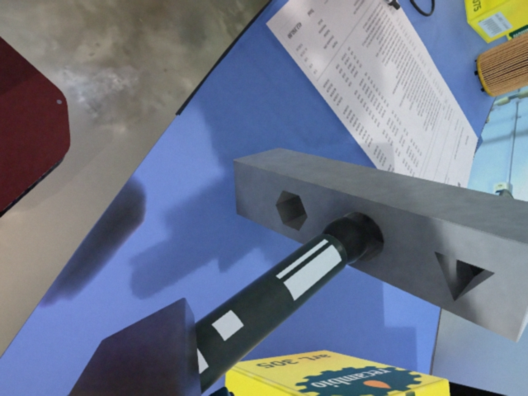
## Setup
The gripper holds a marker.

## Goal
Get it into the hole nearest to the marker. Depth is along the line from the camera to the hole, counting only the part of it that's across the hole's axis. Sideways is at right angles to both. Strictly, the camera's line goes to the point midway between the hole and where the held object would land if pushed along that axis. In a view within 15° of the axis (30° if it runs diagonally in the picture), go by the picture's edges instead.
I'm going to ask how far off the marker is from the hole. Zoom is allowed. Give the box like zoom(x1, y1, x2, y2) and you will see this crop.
zoom(200, 130, 380, 310)
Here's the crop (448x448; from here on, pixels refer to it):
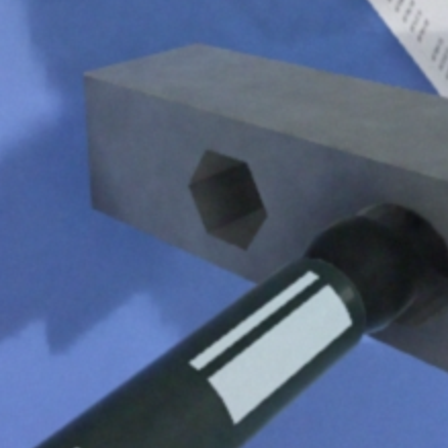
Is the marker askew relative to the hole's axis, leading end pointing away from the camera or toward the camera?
Toward
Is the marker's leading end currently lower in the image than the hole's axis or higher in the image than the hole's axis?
Higher
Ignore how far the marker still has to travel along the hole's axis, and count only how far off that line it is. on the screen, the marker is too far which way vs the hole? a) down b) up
b
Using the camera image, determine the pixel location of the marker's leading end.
(376, 259)
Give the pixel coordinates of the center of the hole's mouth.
(396, 265)
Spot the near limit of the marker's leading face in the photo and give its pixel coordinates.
(408, 239)
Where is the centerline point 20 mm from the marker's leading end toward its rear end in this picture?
(300, 320)
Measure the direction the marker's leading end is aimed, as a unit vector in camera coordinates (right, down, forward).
[0.71, -0.39, 0.58]
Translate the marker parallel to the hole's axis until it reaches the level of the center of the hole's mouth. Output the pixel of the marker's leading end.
(389, 252)
